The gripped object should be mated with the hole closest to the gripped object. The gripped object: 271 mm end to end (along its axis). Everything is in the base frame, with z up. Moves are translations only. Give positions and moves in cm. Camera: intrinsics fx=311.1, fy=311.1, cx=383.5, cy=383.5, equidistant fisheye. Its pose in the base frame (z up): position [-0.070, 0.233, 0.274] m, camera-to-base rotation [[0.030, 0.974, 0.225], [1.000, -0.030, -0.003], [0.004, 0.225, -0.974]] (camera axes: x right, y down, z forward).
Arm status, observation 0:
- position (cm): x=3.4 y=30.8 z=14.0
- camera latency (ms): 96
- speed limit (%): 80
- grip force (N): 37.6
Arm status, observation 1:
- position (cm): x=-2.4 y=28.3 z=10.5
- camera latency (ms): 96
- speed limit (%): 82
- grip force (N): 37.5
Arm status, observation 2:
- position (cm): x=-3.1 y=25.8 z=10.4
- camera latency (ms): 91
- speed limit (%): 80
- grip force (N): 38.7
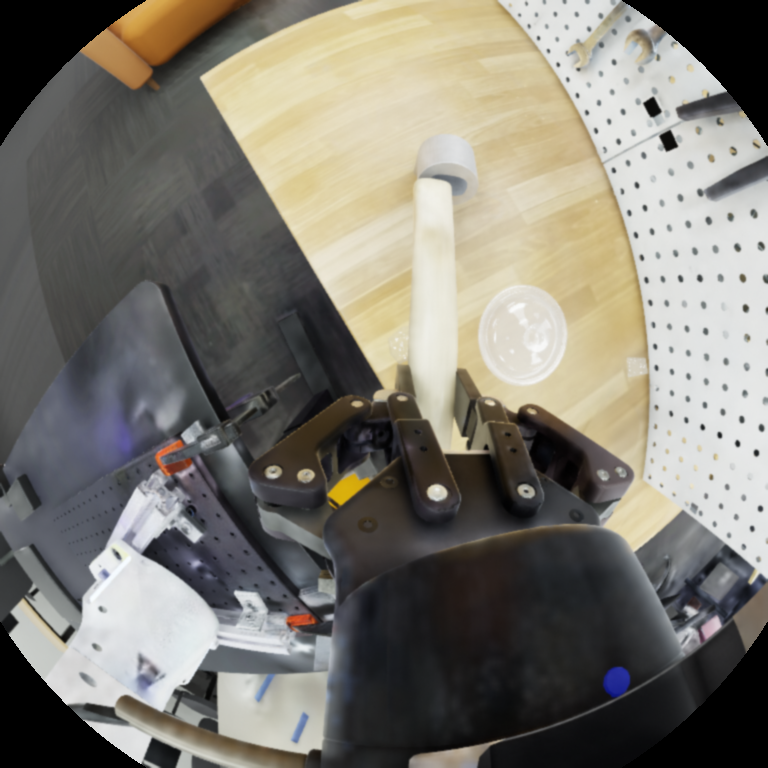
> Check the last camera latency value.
91 ms

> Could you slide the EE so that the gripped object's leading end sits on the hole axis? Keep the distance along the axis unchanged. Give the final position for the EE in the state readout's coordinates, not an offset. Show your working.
Now at x=-3.1 y=25.8 z=10.4
Move by x=0.1 y=1.1 z=0.2
x: -3.1 + 0.1 = -3.0
y: 25.8 + 1.1 = 26.9
z: 10.4 + 0.2 = 10.6
So: x=-3.0 y=26.9 z=10.6
